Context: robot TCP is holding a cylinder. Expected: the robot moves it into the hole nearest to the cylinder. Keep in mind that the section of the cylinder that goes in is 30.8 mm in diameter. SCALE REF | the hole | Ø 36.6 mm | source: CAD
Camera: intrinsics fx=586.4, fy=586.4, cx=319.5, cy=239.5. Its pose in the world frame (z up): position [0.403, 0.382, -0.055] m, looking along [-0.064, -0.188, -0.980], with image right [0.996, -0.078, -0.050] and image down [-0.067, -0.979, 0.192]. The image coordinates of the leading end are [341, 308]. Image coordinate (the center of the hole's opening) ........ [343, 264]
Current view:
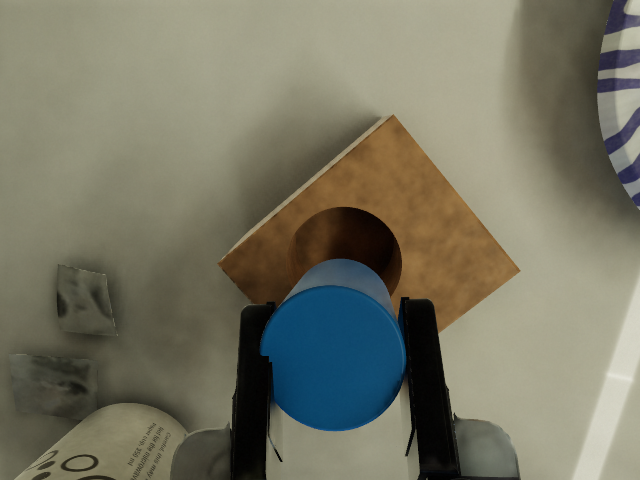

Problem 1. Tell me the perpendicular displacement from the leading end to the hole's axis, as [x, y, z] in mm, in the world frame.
[1.4, 11.6, 0.0]

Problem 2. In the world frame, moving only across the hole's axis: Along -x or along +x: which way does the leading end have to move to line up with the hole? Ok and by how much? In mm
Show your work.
Move right ≈ 0.1 mm, along [0.99, -0.12, 0.00]
Move to the far side ≈ -11.6 mm, along [-0.12, -0.99, 0.00]
x: 0.1 × 0.99 + -11.6 × -0.12 = 1.5 mm
Final answer: +x, 1.5 mm

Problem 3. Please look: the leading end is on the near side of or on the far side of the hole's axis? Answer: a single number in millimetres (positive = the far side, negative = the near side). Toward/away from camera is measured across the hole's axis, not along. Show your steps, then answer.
Leading end at [341, 308], hole at [343, 264]
Gap along the axis ≈ 9.0 mm
Pushed straight in, it lands at [341, 299]
Its miss has a component of 35.3 px to the far side
Scale that way ≈ 3.03 px/mm
Offset = 35.3 / 3.03 = 11.7 mm
Final answer: 11.7

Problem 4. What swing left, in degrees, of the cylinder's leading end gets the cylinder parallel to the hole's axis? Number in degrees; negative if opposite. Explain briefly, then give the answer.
Leading end at [341, 308]
50 mm back along its center line: [337, 345]
If it were straight, that would be at [338, 376]
The difference has a component of 2.0 px left
At about 4.51 px/mm, that's 2.0 / 4.51 = 0.4 mm
Its back end leans asin(0.4 / 50) = 0° that way
Final answer: 0

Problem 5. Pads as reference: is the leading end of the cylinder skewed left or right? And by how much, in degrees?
Right, 2°

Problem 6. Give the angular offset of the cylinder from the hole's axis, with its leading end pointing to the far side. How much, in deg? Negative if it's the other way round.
8

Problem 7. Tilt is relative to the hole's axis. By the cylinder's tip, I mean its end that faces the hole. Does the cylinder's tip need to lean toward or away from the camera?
It needs to lean toward the camera.

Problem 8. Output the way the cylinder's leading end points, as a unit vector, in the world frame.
[-0.01, -0.14, -0.99]

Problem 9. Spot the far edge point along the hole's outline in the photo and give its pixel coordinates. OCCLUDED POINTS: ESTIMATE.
[341, 319]

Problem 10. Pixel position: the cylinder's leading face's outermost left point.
[291, 305]

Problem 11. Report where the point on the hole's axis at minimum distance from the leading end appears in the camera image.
[343, 271]

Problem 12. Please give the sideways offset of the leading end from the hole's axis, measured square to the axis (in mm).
11.6 mm
